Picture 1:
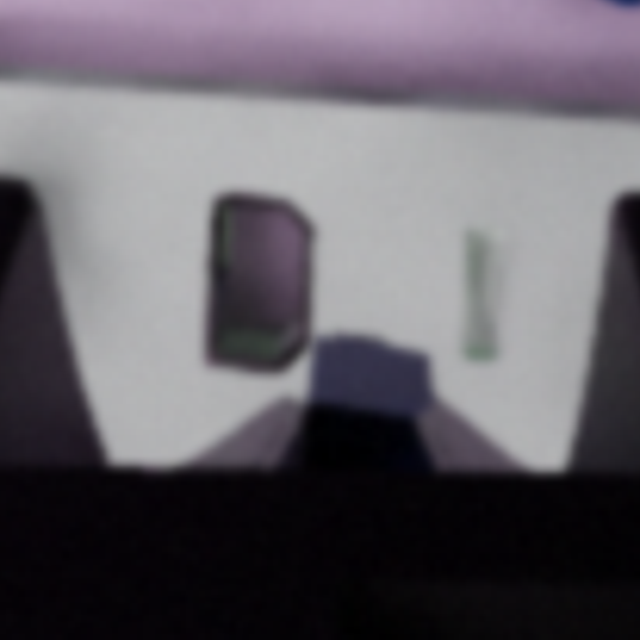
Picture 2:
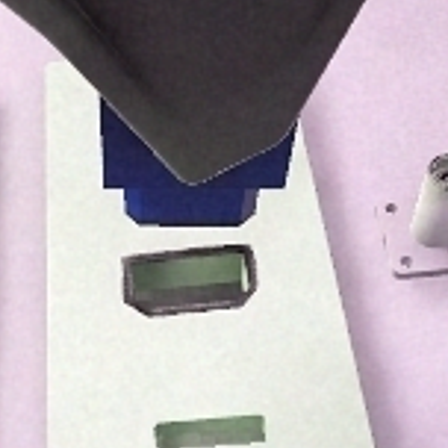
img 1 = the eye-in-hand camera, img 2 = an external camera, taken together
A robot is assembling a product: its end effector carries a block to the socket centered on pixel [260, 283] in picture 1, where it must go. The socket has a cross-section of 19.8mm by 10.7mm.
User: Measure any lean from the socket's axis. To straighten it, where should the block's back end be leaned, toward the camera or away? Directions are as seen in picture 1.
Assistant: It should be leaned away from the camera.
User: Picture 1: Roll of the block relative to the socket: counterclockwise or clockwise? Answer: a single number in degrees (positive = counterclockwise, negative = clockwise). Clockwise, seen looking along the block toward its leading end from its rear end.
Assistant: -5
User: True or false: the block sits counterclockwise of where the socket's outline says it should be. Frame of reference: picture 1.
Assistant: False.
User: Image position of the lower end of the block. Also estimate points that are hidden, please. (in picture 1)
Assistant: (359, 415)
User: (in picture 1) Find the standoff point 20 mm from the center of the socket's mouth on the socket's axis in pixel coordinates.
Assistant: (246, 348)
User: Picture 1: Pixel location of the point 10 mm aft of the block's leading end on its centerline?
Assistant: (358, 454)
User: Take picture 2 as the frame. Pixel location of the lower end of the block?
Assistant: (189, 203)
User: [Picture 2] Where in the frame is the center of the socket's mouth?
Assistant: (189, 280)
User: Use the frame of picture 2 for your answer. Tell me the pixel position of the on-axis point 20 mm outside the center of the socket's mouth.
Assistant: (185, 199)
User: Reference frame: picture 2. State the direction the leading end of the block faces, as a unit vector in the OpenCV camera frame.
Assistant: [0.06, 0.52, 0.85]
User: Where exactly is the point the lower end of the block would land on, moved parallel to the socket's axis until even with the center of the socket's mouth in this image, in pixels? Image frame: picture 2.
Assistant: (194, 346)
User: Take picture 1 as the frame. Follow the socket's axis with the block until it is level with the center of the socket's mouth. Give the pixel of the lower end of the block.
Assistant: (363, 294)
